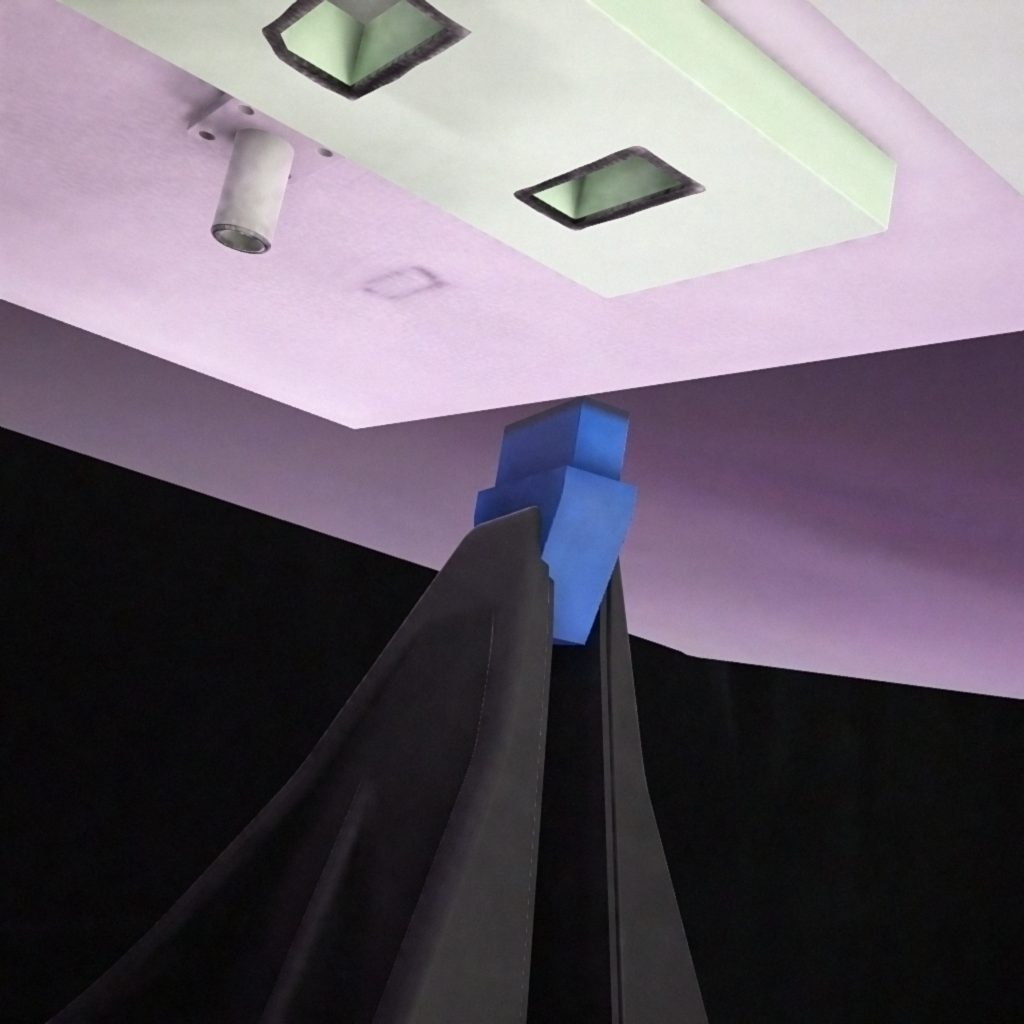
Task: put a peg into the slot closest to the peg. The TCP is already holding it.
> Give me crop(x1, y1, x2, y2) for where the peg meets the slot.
crop(300, 10, 890, 600)
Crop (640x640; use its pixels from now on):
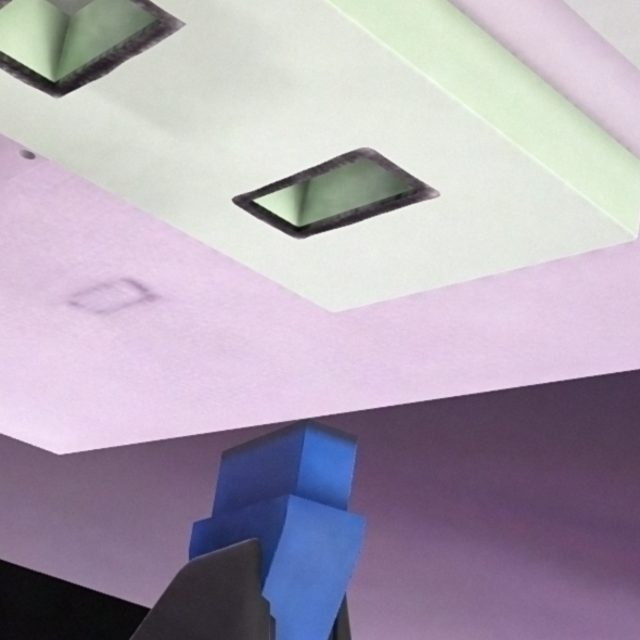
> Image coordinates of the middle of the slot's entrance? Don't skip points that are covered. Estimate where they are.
[329, 197]
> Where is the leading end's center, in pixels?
[286, 444]
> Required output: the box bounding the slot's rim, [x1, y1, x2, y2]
[245, 156, 420, 233]
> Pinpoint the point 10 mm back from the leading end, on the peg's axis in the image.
[273, 531]
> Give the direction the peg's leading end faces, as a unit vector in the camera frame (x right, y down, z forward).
[0.16, -0.96, 0.22]
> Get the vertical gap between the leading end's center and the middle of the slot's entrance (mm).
30
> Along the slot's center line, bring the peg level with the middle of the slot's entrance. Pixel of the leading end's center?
[335, 198]
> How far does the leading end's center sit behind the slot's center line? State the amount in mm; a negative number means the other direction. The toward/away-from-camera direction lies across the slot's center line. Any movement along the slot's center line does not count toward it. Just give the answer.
0
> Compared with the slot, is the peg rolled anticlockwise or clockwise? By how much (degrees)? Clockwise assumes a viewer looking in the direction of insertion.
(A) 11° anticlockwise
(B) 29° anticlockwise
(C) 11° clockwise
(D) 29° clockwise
A
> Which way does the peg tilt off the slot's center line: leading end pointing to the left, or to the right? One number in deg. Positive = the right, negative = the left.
-2
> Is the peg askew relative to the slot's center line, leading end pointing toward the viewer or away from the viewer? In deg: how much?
2° away
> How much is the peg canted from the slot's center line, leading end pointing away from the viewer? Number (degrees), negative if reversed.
2
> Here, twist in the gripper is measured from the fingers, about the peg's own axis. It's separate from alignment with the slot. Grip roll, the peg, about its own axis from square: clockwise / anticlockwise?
anticlockwise
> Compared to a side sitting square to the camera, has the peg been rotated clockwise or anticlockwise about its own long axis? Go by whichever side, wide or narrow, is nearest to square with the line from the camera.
clockwise
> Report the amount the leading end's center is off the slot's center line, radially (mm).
1
